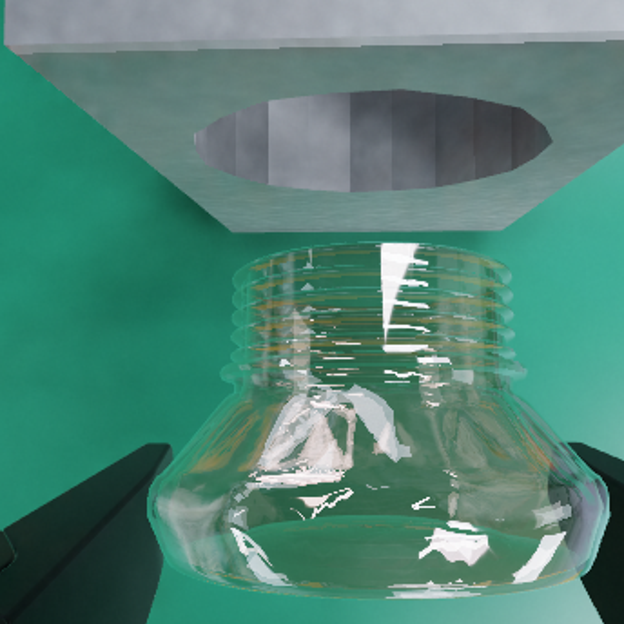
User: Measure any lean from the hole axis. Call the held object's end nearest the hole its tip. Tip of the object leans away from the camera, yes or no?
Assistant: Yes
